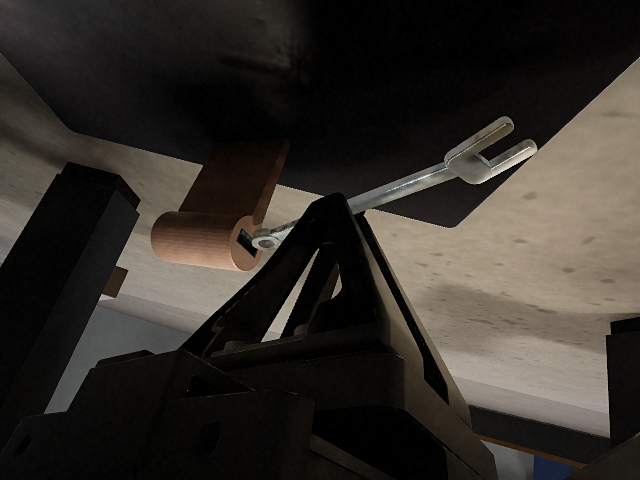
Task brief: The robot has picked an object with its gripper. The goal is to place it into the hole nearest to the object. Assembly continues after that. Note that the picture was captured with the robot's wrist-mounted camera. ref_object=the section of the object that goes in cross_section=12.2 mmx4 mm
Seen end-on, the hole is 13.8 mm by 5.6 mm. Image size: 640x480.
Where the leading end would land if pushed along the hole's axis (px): [248, 243]
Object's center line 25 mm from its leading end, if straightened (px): [306, 248]
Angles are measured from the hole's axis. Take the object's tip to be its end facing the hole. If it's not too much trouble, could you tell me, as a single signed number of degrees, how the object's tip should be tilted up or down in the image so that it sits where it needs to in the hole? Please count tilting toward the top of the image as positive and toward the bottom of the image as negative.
+20.3°
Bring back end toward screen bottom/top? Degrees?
Toward screen bottom, 20.3°
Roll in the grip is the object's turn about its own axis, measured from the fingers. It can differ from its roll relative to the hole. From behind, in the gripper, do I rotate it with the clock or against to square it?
with
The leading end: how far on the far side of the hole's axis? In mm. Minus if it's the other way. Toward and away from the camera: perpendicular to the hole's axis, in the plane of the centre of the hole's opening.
0.0
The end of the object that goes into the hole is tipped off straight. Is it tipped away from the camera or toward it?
away
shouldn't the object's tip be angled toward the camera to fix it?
yes
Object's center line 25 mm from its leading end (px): [302, 226]
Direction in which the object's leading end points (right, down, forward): [-0.83, 0.29, 0.48]
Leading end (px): [255, 244]
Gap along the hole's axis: 4.0 mm
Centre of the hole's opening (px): [248, 243]
